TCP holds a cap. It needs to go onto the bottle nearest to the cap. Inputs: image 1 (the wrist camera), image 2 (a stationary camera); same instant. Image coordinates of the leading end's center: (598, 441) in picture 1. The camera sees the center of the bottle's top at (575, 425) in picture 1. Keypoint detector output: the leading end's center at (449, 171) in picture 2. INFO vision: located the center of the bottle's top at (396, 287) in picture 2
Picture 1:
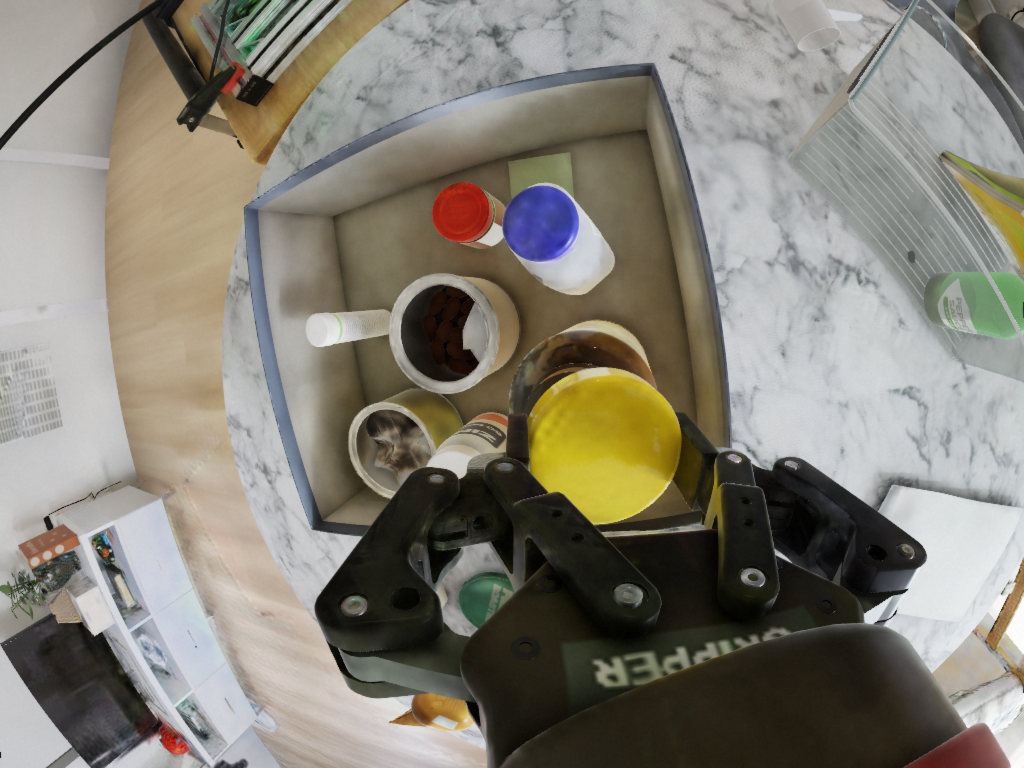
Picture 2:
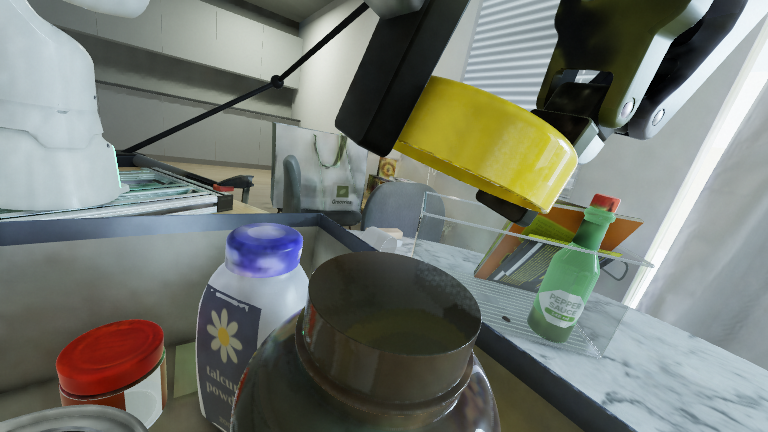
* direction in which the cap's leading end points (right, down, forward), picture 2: [-0.41, 0.89, 0.19]
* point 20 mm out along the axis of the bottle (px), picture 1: (569, 439)
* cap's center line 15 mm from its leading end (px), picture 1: (605, 457)
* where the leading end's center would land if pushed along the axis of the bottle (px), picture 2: (421, 275)
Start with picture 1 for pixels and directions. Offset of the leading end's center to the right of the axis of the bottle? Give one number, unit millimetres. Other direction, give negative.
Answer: 11.2
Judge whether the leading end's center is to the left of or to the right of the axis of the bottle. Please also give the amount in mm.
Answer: right, 11.2 mm
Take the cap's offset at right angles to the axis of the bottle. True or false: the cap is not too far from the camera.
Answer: True
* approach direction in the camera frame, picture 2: [-0.19, 0.94, 0.28]
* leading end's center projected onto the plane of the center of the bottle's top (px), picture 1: (603, 417)
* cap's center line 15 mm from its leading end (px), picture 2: (473, 123)
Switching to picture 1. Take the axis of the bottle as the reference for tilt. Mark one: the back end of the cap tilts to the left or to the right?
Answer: right
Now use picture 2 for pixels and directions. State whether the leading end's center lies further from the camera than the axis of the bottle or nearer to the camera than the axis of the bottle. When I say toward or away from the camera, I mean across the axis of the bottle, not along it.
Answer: further
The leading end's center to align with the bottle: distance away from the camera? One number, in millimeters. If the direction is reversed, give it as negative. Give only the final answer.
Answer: -12.3
